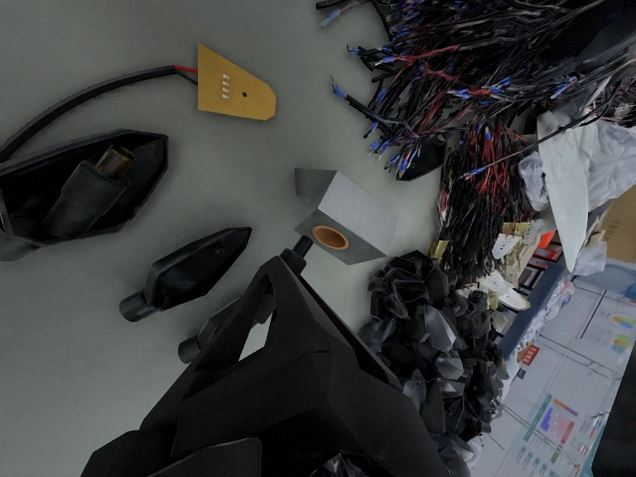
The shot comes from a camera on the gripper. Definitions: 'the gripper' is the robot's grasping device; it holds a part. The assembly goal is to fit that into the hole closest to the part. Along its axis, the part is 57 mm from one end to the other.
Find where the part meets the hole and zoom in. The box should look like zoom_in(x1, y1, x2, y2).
zoom_in(210, 160, 390, 340)
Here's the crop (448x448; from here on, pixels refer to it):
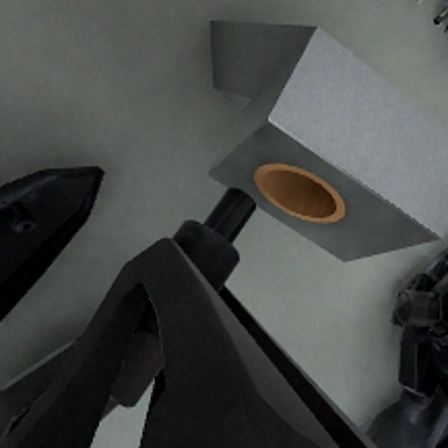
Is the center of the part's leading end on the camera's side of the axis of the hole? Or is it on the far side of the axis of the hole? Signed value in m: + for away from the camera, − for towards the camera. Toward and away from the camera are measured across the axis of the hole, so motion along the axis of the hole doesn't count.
0.0044
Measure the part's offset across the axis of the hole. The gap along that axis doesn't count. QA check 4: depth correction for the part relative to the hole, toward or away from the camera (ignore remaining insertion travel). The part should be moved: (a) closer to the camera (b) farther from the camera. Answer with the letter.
a
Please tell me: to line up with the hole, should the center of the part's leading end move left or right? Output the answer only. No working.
right
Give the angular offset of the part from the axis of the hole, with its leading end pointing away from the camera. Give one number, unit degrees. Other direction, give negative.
-5
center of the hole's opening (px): [298, 195]
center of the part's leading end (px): [243, 196]
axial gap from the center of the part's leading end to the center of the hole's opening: 0.0056 m
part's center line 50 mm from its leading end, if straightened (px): [148, 378]
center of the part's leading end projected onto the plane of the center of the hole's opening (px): [251, 180]
